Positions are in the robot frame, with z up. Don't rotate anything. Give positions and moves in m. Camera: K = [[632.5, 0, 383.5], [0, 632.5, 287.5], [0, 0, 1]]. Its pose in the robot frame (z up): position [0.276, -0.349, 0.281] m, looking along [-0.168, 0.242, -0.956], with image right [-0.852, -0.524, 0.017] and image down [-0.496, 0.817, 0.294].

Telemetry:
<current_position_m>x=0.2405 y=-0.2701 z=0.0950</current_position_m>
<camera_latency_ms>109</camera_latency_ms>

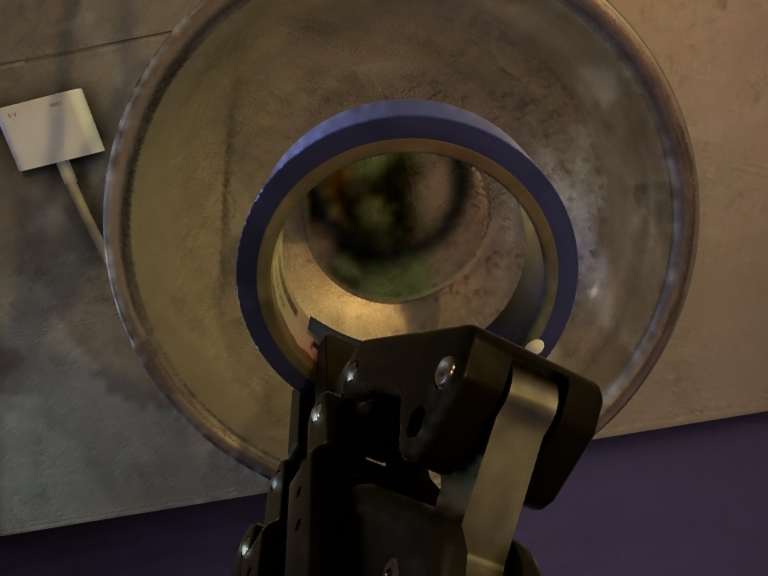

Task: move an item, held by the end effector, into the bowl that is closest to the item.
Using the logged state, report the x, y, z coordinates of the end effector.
x=0.2405 y=-0.2701 z=0.0950
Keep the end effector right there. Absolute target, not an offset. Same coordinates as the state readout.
x=0.2405 y=-0.2701 z=0.0950
